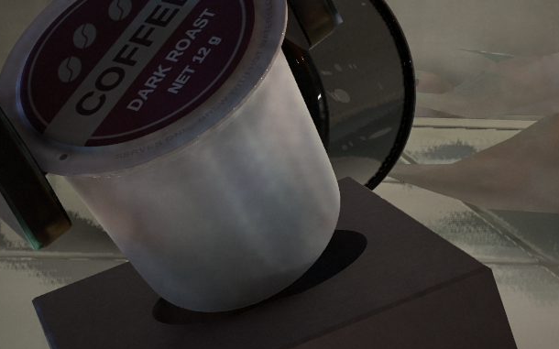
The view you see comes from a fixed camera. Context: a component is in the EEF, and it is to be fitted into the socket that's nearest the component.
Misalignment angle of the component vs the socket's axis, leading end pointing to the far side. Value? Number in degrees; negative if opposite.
30

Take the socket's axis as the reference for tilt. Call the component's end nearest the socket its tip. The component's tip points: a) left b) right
b

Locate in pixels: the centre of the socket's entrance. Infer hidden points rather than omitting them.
(259,275)

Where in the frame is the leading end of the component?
(242,230)

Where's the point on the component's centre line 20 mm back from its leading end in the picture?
(198,155)

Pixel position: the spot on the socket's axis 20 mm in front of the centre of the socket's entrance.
(222,170)

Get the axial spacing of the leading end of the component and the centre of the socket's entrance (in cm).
0.89

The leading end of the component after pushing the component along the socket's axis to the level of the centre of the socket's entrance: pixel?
(259,277)

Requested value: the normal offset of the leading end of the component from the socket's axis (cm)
0.09
